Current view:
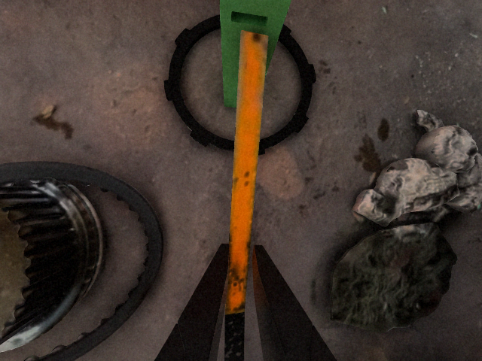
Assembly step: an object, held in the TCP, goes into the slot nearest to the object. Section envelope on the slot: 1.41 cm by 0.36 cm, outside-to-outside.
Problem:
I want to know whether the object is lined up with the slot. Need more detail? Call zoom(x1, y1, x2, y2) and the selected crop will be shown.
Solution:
zoom(170, 0, 350, 180)
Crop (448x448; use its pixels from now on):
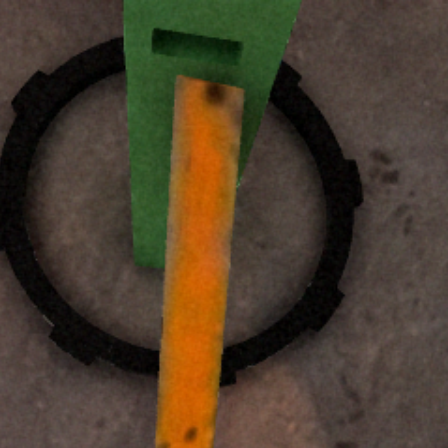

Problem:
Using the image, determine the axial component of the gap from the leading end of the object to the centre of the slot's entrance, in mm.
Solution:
3 mm

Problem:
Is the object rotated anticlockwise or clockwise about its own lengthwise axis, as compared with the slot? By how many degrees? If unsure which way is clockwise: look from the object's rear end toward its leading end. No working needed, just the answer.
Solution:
clockwise, 7°

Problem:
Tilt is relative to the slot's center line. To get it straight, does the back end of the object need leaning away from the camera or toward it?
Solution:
Toward the camera

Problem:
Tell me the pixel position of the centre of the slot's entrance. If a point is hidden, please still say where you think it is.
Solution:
[197, 47]

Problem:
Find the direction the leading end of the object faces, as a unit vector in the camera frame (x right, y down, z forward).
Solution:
[0.06, -0.98, -0.18]

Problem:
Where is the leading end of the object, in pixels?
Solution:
[210, 82]

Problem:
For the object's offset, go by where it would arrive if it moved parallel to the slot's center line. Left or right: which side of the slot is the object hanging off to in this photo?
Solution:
right

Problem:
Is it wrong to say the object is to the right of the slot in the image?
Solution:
No

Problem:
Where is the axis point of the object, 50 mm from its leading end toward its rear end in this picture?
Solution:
[190, 394]

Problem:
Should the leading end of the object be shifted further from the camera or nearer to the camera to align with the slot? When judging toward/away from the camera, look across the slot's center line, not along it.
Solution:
nearer

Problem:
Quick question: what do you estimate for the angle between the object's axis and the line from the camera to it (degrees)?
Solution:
57°

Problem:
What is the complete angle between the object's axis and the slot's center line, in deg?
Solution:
13°
